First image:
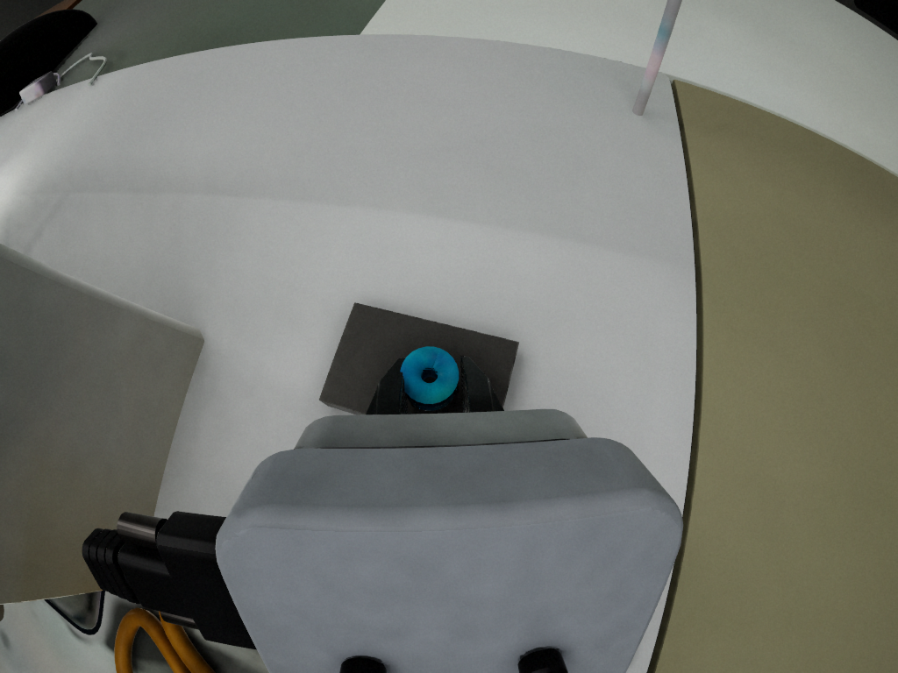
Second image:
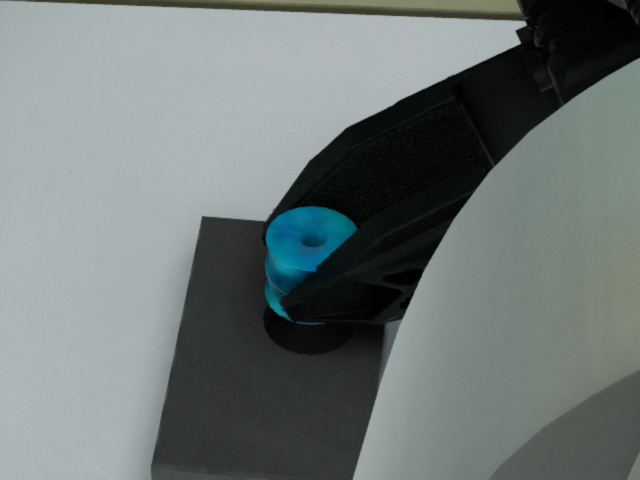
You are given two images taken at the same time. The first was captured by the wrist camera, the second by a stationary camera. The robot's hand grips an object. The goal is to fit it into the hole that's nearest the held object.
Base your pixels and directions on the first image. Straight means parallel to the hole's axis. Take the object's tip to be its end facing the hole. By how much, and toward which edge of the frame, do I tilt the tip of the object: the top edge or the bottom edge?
2° toward the bottom edge
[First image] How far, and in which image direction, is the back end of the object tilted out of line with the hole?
4° to the right
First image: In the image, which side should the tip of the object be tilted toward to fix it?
Right
